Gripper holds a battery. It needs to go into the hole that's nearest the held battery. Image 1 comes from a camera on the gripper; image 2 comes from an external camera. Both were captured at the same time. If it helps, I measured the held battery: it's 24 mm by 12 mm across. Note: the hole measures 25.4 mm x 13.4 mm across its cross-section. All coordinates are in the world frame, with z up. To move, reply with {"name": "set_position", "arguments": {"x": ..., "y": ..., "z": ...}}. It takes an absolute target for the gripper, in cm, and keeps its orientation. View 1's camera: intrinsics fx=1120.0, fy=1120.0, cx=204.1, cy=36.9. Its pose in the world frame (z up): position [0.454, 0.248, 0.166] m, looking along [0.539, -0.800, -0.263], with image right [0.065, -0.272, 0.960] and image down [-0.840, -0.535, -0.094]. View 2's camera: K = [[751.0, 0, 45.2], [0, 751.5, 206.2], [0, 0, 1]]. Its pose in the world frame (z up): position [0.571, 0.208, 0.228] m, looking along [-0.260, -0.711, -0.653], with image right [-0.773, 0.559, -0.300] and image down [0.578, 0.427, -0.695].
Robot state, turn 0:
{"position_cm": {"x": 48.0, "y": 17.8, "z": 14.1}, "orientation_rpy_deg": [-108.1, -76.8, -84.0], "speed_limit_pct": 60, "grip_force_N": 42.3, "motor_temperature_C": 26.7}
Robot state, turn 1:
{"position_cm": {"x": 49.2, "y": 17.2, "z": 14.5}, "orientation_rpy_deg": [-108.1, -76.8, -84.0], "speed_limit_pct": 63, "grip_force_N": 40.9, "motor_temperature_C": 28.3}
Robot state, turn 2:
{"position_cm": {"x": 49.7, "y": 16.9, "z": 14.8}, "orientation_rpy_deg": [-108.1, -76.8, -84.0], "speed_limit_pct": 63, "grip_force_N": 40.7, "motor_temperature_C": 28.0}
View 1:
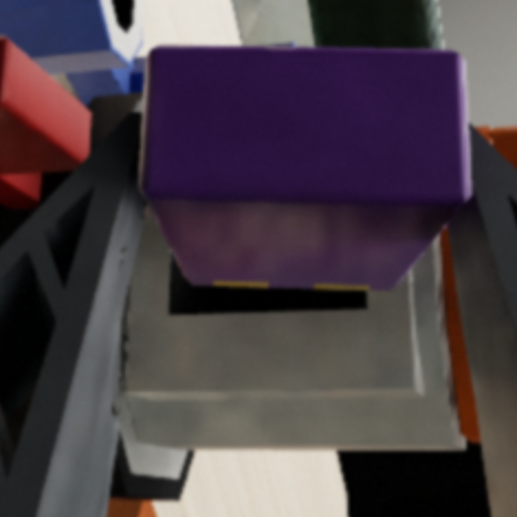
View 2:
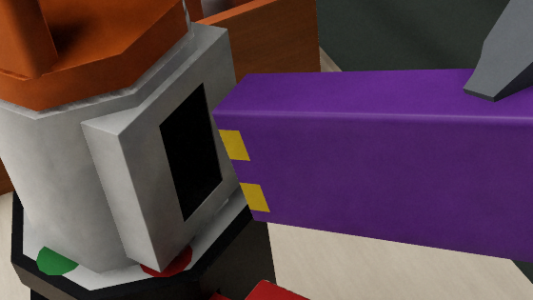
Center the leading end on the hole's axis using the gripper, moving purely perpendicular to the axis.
{"name": "set_position", "arguments": {"x": 49.7, "y": 16.9, "z": 14.2}}

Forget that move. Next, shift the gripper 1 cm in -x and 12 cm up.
{"name": "set_position", "arguments": {"x": 48.7, "y": 16.9, "z": 26.8}}

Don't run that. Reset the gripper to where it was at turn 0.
{"name": "set_position", "arguments": {"x": 48.0, "y": 17.8, "z": 14.1}}
